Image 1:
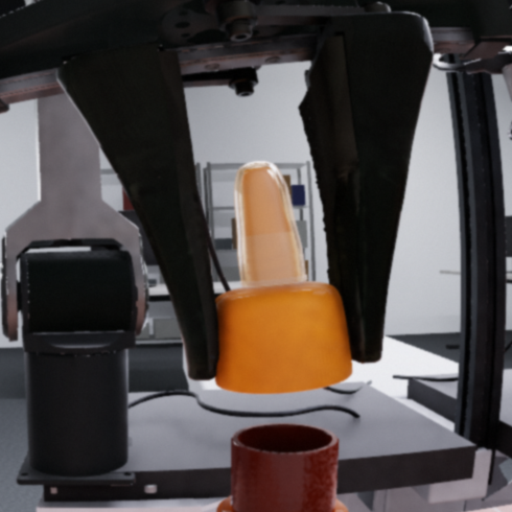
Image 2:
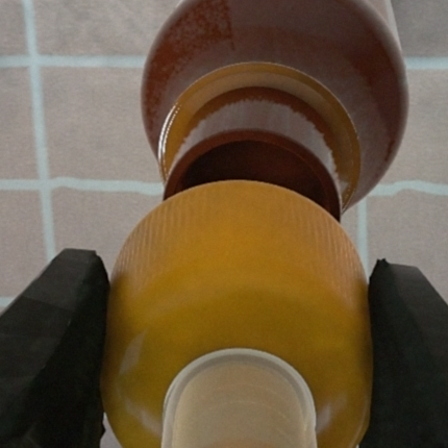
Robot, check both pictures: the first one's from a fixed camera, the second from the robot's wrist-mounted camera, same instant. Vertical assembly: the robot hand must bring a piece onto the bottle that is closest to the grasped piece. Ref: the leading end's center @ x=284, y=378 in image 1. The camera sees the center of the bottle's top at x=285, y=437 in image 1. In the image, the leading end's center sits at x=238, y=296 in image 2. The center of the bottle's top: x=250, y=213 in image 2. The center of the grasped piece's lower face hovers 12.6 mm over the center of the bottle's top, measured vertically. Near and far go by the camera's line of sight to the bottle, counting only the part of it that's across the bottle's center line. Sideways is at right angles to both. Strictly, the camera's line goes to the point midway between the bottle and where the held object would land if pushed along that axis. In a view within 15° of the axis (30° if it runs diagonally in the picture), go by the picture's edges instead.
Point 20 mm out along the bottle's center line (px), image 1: x=287, y=349
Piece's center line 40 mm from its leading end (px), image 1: x=266, y=203
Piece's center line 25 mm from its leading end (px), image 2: x=234, y=431
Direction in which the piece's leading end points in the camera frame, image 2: [0.00, -0.27, 0.96]
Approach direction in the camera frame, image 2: [0.08, -0.26, 0.96]
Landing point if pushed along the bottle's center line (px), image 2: x=247, y=248
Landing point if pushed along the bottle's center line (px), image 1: x=282, y=430
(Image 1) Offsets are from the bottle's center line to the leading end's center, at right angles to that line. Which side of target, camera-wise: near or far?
Far.
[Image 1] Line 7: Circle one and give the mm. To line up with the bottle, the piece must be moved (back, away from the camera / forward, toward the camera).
Forward, toward the camera, 5.3 mm
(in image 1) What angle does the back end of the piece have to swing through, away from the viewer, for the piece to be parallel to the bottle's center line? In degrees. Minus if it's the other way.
0
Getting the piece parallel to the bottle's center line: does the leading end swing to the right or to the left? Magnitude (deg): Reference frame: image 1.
Left, 5 degrees
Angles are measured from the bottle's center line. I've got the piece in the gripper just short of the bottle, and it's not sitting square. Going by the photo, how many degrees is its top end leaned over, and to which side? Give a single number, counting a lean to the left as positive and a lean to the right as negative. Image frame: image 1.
5°
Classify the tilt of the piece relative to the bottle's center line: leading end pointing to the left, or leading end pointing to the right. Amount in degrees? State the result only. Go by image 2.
Left, 5 degrees
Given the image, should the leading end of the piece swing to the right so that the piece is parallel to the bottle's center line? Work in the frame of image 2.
Yes
